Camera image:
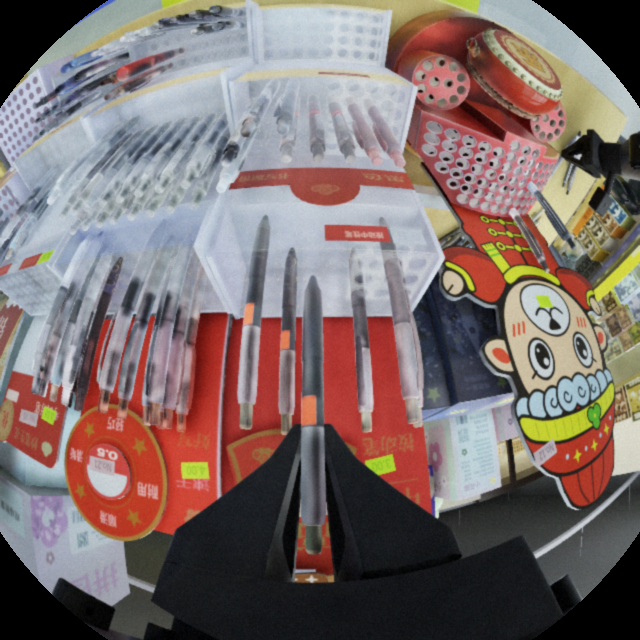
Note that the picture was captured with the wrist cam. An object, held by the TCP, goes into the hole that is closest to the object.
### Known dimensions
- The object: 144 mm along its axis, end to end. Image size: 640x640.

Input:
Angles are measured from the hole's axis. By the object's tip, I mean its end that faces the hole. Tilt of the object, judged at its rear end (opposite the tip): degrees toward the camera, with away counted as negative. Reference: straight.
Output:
7°

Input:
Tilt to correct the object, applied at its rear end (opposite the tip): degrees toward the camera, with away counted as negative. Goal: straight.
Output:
-7°

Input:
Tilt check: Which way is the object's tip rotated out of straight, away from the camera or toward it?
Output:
The tip is rotated 7° away from the camera.

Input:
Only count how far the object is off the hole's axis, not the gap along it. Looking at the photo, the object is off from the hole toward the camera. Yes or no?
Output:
No

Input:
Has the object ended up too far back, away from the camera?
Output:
Yes

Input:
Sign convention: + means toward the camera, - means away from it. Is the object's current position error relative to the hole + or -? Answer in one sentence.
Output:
The error is -.
